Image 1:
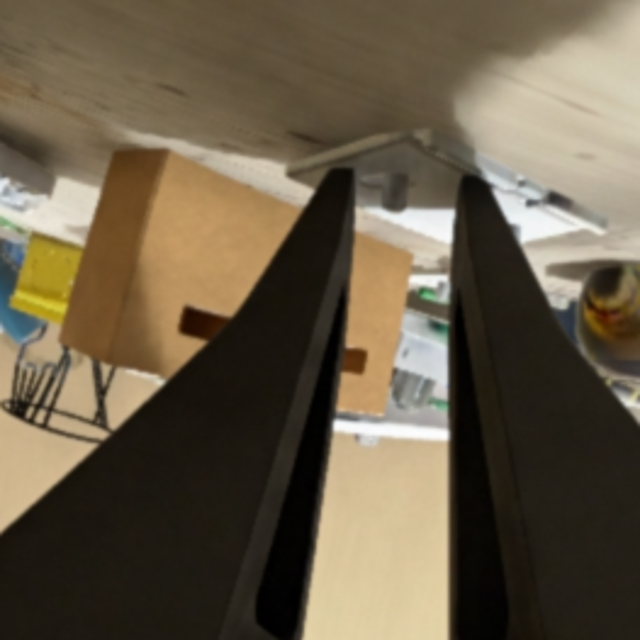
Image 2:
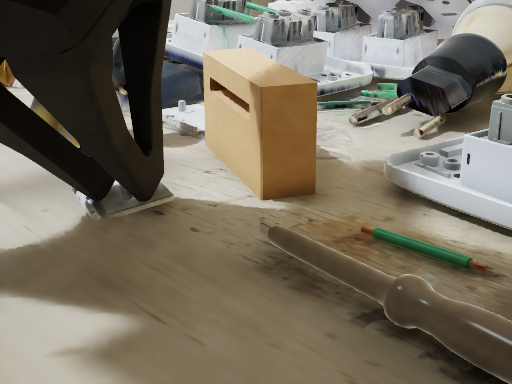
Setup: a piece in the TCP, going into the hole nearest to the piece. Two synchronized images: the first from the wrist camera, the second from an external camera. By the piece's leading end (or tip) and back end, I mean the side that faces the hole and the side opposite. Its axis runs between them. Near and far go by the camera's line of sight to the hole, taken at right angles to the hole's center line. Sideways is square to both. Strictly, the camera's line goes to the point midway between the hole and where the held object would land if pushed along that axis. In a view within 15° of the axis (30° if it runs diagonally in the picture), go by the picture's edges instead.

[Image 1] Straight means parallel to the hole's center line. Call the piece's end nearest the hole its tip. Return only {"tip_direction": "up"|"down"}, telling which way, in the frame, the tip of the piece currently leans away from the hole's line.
{"tip_direction": "down"}
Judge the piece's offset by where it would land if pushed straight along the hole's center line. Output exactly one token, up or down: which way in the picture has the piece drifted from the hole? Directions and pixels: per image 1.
up
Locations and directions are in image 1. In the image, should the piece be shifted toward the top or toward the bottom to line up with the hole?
Toward the bottom
